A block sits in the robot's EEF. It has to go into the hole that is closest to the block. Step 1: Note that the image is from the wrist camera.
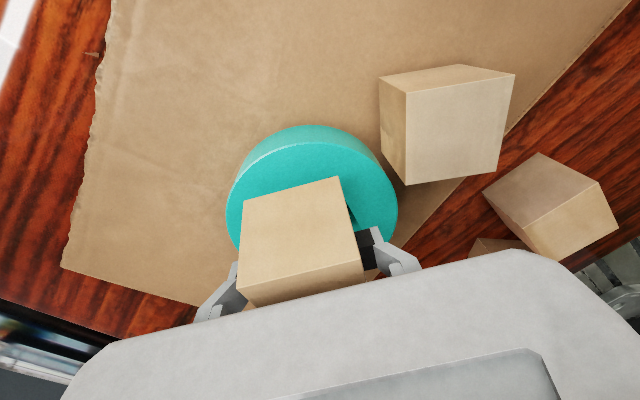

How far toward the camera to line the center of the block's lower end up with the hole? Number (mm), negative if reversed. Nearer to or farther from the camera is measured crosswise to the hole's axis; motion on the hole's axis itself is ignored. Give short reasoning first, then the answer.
Leading end at x=303, y=216, hole at x=313, y=224
Gap along the axis ≈ 19.2 mm
Pushed straight in, it lands at x=302, y=202
Its miss has a component of 22.4 px toward the camera
Scale that way ≈ 1.09 px/mm
Offset = 22.4 / 1.09 = 20.6 mm
Answer: -20.6
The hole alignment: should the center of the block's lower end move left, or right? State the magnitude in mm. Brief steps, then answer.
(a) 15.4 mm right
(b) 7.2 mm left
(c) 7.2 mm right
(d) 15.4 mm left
Leading end at x=303, y=216, hole at x=313, y=224
Gap along the axis ≈ 19.2 mm
Pushed straight in, it lands at x=302, y=202
Its miss has a component of 9.4 px left
Scale that way ≈ 1.31 px/mm
Offset = 9.4 / 1.31 = 7.2 mm
Answer: c
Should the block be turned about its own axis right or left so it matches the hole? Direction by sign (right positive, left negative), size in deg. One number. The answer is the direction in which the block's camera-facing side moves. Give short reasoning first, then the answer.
Across its leading end, its midline runs from x=261, y=227 to x=346, y=205
Matched to the hole, that would run from x=266, y=233 to x=343, y=199
So it's rolled about 13° right
Answer: -13
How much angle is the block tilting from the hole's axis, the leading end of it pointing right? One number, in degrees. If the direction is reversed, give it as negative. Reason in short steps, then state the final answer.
Leading end at x=303, y=216
50 mm back along its center line: x=311, y=284
If it were straight, that would be at x=304, y=271
The difference has a component of 6.5 px right
At about 1.84 px/mm, that's 6.5 / 1.84 = 3.5 mm
Its back end leans asin(3.5 / 50) = 4° that way, so its leading end points left
Answer: -4
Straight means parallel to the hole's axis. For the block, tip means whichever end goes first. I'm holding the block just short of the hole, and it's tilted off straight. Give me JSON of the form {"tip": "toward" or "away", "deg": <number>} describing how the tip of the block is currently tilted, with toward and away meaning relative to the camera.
{"tip": "toward", "deg": 15}
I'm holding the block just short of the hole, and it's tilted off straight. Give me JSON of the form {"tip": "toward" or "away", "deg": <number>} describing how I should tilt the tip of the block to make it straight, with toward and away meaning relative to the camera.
{"tip": "away", "deg": 15}
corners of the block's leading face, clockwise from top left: x=243, y=200, x=338, y=174, x=352, y=230, x=275, y=249
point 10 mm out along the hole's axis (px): x=313, y=232
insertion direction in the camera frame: [-0.06, -0.52, 0.85]
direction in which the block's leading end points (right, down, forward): [-0.13, -0.71, 0.69]
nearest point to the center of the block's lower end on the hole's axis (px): x=314, y=239
